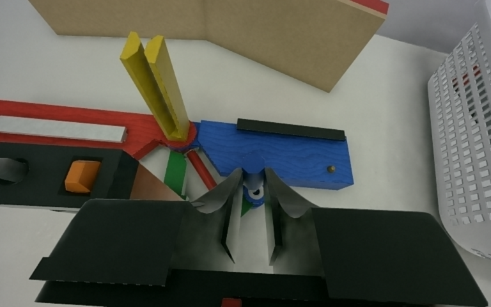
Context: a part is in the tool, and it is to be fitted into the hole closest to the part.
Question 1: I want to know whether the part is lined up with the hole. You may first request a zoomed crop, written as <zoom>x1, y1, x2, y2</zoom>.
<zoom>210, 130, 310, 230</zoom>
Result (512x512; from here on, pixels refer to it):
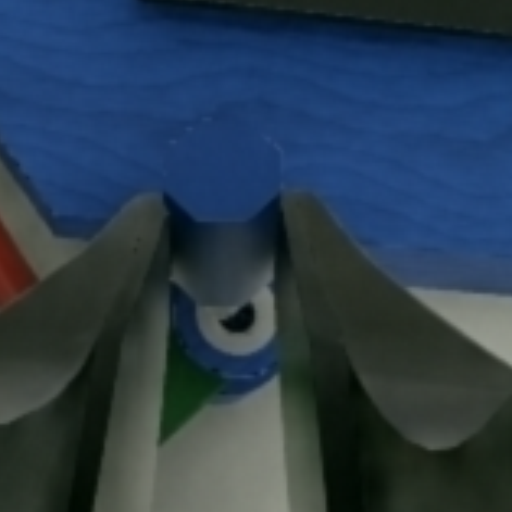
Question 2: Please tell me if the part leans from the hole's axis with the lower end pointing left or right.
Right
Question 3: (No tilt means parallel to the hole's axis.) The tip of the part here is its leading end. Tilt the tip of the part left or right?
Left
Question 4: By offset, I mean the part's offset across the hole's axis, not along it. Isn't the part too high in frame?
No
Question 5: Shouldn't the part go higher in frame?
Yes
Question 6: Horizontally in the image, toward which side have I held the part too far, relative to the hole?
The left.
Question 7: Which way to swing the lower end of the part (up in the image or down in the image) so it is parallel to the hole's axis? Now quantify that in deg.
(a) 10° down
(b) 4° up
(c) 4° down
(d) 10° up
d
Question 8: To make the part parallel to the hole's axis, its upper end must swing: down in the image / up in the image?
Down
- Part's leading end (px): [222, 312]
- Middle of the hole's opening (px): [237, 312]
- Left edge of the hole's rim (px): [215, 312]
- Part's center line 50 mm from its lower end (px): [222, 178]
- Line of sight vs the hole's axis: 15°
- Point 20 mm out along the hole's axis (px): [255, 289]
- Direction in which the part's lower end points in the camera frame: [0.03, 0.54, 0.84]
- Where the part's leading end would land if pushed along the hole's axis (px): [213, 324]
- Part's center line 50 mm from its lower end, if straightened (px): [277, 238]
